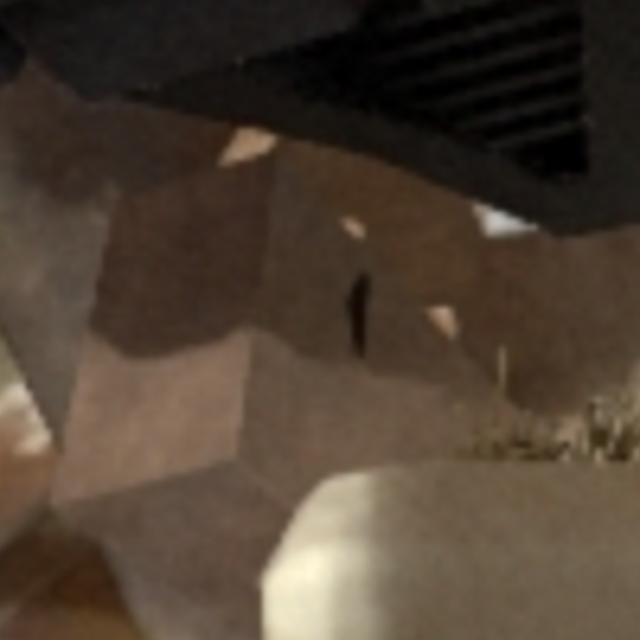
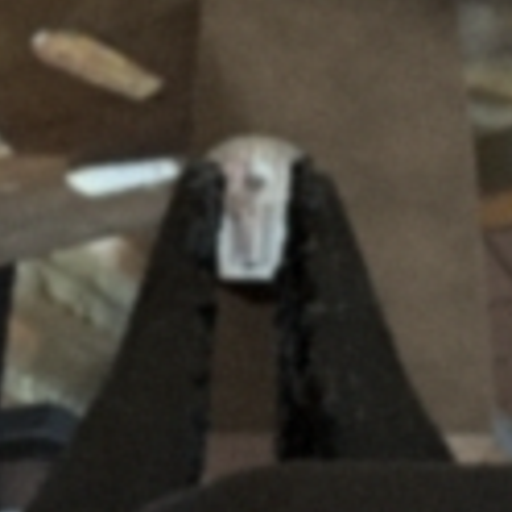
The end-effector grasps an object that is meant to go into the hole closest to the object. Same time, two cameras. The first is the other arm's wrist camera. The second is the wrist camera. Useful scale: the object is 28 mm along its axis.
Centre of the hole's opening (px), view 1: (357, 309)
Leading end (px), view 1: (485, 209)
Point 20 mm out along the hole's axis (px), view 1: (486, 273)
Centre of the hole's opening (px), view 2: (261, 290)
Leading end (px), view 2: (246, 275)
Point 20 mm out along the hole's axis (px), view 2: (269, 230)
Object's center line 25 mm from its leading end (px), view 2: (255, 157)
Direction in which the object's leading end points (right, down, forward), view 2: [-0.01, 0.63, 0.78]
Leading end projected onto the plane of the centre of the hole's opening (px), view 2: (239, 345)
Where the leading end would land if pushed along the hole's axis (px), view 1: (325, 255)

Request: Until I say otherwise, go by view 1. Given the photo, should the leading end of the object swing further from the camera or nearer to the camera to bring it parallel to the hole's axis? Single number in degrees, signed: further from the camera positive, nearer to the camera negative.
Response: +5

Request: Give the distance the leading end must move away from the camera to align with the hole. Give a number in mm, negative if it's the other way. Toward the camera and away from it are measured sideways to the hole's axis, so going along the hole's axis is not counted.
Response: +5

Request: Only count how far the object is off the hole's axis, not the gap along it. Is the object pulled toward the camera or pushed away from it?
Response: pulled
